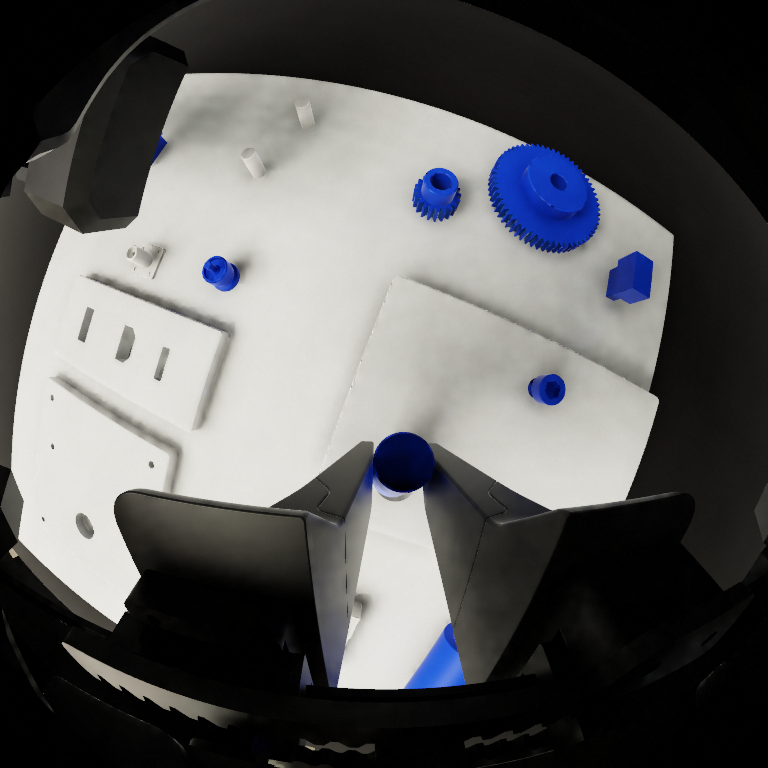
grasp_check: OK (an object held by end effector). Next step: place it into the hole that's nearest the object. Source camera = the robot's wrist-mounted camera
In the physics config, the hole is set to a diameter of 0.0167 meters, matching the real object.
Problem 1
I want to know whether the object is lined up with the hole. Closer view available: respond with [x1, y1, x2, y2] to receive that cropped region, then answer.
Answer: [270, 410, 500, 640]
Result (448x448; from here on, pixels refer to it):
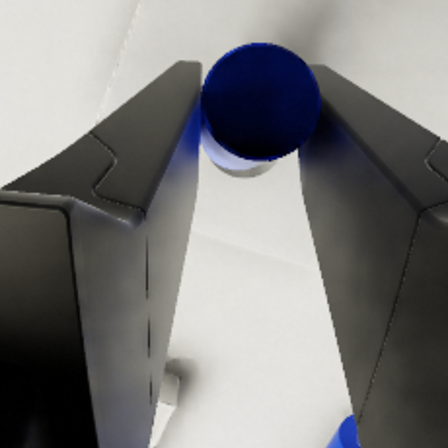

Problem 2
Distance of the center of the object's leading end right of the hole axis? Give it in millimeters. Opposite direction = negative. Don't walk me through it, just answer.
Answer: -1.2

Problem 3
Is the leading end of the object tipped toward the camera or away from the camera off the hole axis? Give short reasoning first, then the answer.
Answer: Leading end at [238, 131]
30 mm back along its center line: [250, 115]
If it were straight, that would be at [245, 181]
The difference has a component of 61.0 px toward the camera
At about 5.89 px/mm, that's 61.0 / 5.89 = 10.4 mm
Its rear end leans asin(10.4 / 30) = 20° that way, so its leading end points away from the camera
So: away

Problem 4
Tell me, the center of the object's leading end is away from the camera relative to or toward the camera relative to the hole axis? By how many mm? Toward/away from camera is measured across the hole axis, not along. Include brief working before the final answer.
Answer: Leading end at [238, 131], hole at [245, 141]
Gap along the axis ≈ 6.9 mm
Pushed straight in, it lands at [237, 122]
Its miss has a component of 20.4 px toward the camera
Scale that way ≈ 4.46 px/mm
Offset = 20.4 / 4.46 = 4.6 mm
So: toward, 4.6 mm

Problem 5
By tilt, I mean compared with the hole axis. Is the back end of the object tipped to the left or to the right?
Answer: right

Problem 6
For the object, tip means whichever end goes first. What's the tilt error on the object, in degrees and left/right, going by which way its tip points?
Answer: 4° left
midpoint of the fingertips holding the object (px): [243, 93]
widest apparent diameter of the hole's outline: 79 px
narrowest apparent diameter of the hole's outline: 73 px
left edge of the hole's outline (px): [206, 147]
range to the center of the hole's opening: 14.7 cm
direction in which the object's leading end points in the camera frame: [-0.04, 0.34, 0.94]
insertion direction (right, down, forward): [-0.01, -0.01, 1.00]
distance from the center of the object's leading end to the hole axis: 4.7 mm
